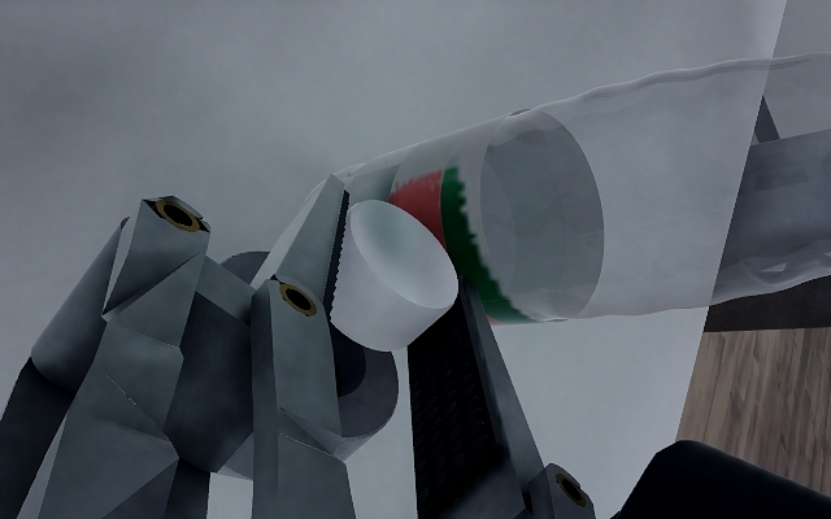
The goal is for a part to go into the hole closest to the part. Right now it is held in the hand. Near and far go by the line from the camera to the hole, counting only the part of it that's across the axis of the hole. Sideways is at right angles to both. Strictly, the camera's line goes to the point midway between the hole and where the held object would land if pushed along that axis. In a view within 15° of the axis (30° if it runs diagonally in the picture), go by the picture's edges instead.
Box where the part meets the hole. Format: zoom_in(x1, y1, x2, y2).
zoom_in(180, 210, 430, 460)
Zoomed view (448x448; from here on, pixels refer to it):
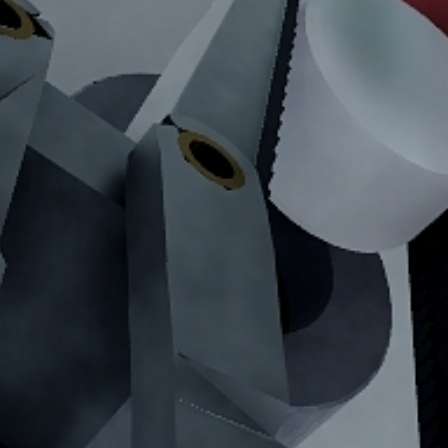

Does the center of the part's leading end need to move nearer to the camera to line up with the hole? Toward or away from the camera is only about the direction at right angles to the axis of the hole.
no

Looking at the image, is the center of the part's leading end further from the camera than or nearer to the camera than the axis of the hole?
nearer

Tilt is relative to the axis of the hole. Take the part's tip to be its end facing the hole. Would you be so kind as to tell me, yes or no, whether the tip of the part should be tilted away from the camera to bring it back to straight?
No

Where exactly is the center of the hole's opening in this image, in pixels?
(233, 227)

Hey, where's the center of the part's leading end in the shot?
(323, 156)

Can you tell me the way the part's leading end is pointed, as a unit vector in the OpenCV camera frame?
[-0.63, 0.60, 0.49]

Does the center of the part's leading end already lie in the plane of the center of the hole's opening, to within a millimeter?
no

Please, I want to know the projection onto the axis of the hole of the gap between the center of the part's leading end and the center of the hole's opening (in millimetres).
20.9 mm

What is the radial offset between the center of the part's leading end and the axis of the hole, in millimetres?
2.9 mm
